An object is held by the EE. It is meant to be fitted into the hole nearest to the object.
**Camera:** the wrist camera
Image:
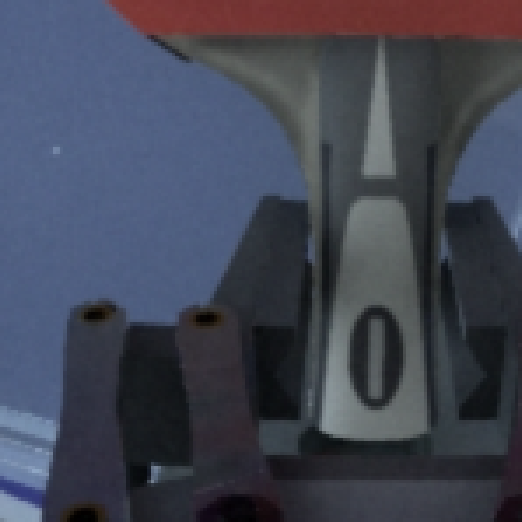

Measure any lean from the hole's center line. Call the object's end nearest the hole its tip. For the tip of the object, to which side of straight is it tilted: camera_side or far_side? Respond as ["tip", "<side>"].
["tip", "far_side"]
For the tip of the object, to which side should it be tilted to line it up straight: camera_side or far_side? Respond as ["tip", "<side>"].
["tip", "camera_side"]
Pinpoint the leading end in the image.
(375, 412)
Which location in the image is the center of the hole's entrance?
(365, 444)
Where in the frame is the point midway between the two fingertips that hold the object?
(376, 242)
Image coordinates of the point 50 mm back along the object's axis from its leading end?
(377, 244)
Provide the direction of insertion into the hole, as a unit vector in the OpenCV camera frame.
[-0.03, 0.94, 0.34]
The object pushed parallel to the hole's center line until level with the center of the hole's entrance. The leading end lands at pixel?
(375, 441)
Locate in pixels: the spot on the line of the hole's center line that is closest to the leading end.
(365, 416)
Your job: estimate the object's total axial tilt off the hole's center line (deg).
4°
